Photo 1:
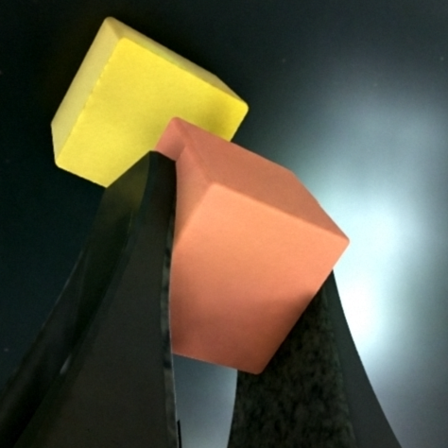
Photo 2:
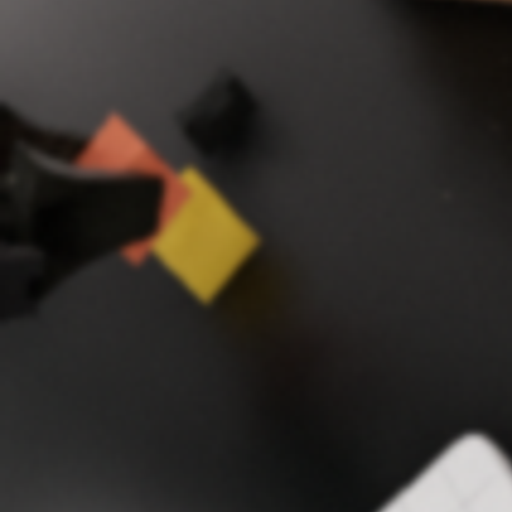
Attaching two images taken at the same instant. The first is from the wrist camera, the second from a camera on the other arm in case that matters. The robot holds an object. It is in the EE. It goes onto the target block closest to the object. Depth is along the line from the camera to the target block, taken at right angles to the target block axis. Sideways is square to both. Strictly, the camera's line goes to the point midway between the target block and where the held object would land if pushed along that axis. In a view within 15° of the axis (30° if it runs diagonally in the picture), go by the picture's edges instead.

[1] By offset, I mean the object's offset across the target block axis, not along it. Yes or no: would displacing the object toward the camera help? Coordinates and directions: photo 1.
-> Yes
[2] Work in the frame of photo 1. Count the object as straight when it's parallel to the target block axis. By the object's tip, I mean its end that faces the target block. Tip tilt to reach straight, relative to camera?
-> 6° away from the camera.
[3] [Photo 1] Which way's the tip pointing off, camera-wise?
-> Toward the camera.
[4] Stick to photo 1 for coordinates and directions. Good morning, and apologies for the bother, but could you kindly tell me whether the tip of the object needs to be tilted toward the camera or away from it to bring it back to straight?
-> Away
